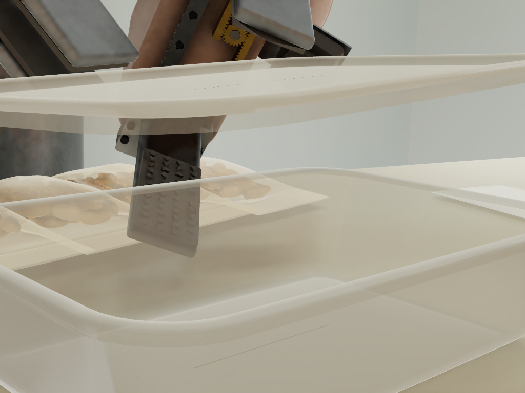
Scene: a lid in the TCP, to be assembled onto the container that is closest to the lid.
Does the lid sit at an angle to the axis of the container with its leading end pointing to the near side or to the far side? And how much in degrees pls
0.2° to the far side
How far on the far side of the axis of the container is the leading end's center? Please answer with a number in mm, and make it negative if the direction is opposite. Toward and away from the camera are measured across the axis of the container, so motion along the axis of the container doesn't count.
-8
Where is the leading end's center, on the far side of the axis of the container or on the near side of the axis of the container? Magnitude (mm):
8 mm to the near side
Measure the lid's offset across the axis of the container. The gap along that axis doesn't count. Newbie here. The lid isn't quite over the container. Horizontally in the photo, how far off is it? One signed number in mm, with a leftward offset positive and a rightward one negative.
+3 mm
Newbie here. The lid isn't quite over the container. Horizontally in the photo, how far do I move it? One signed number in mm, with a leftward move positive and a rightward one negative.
-3 mm
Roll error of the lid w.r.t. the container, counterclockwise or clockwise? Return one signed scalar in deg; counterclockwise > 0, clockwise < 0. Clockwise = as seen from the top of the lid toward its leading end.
+6.4
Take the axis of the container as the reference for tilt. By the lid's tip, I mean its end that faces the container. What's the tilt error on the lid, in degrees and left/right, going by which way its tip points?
4.2° right
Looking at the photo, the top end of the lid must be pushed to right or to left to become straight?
right
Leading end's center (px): (263, 87)
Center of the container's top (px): (271, 216)
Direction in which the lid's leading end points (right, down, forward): [0.04, 0.98, 0.20]
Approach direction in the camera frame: [-0.03, 0.98, 0.20]
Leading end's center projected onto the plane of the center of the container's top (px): (259, 222)
